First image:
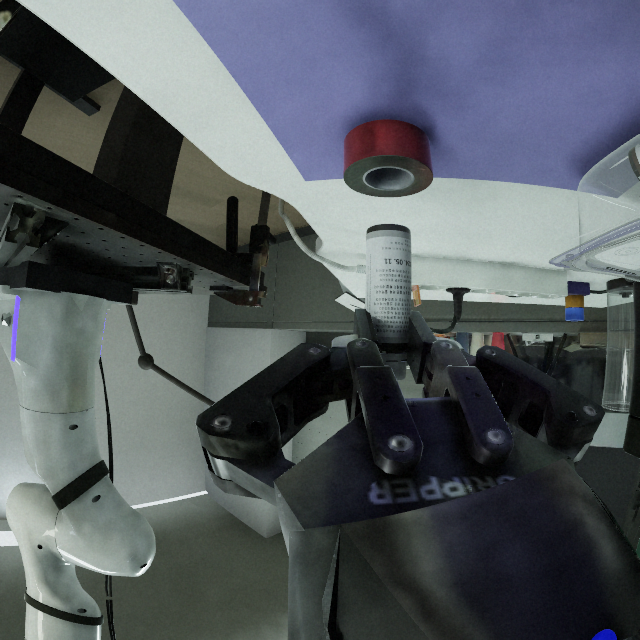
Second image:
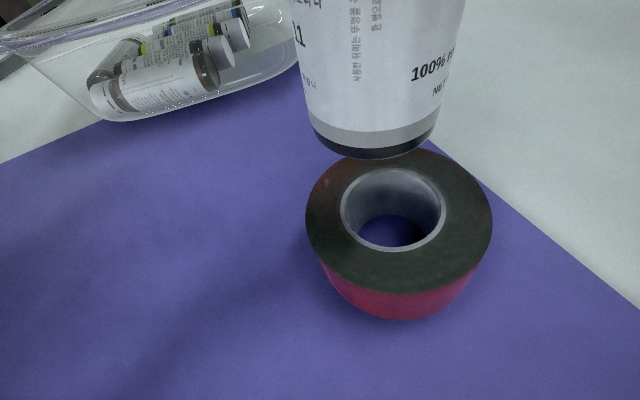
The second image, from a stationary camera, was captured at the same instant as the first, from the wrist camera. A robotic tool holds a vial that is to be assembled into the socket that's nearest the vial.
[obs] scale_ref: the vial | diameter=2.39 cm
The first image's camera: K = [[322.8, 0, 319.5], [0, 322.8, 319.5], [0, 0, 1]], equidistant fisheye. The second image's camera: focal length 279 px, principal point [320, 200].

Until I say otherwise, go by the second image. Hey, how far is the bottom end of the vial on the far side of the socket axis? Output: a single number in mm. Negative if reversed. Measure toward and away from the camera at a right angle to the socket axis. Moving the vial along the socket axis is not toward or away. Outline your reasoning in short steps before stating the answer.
The second image: leading end at [371, 122], socket at [390, 205]
The first image: leading end at [388, 229], socket at [388, 179]
Let g be the gap along the axis, d the offset away from the second image's camera, and s the offset to the right in the second image
s ≈ -3.9 mm
In the second image it looks 16.3 mm out along the axis: 0.57 g + 0.82 d + 0.03 s = 16.3
In the first image it looks 26.5 mm out along the axis: 0.88 g + 0.24 d + 0.41 s = 26.5
Solving: g = 32.7 mm, d = -2.7 mm
=> -2.7
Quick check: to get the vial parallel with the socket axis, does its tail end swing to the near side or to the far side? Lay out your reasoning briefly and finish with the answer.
Leading end at [371, 122]
10 mm back along its center line: [372, 72]
If it were straight, that would be at [369, 74]
The difference has a component of 1.3 px to the far side
At about 3.25 px/mm, that's 1.3 / 3.25 = 0.4 mm
Its tail end leans asin(0.4 / 10) = 2° that way, so its leading end points to the near side
=> Near side
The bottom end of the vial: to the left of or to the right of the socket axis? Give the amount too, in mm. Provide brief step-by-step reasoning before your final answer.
Leading end at [371, 122], socket at [390, 205]
Gap along the axis ≈ 32.7 mm
Pushed straight in, it lands at [376, 213]
Its miss has a component of 13.9 px left
Scale that way ≈ 3.53 px/mm
Offset = 13.9 / 3.53 = 3.9 mm
=> Left, 3.9 mm
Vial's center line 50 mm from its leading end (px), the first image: [387, 323]
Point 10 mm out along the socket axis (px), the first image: [389, 194]
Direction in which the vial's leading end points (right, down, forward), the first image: [0.03, -1.00, -0.01]
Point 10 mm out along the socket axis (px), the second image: [391, 183]
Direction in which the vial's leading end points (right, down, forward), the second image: [0.13, 0.62, 0.77]
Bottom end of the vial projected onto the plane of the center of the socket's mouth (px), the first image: [387, 175]
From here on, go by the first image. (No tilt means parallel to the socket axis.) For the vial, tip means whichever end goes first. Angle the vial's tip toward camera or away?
away
